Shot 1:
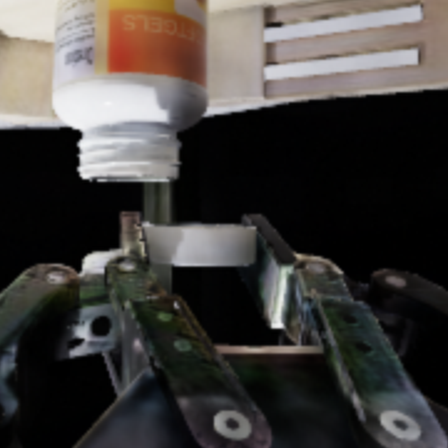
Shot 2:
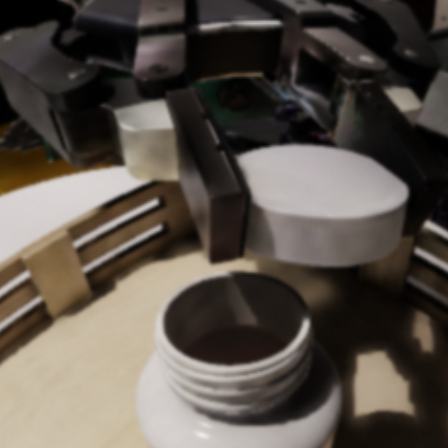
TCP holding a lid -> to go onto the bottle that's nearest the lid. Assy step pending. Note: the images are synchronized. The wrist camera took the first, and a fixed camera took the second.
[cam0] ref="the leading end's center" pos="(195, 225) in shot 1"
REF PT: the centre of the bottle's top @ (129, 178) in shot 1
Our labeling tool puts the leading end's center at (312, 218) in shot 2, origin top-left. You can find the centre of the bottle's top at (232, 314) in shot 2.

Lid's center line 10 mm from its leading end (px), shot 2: (314, 179)
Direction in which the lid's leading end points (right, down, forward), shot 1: [0.02, -1.00, 0.07]
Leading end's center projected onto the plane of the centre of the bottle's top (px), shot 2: (308, 273)
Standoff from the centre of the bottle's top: 16 mm
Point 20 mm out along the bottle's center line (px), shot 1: (128, 234)
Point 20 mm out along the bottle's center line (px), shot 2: (226, 238)
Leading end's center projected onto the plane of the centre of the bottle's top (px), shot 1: (195, 177)
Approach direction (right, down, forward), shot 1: [0.01, -1.00, 0.08]

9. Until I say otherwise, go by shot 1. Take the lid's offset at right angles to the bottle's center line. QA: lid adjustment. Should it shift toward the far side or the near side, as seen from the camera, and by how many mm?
Far side, 7 mm

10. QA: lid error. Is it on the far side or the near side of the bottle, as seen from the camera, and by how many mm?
Near side, 7 mm
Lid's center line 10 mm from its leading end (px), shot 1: (194, 254)
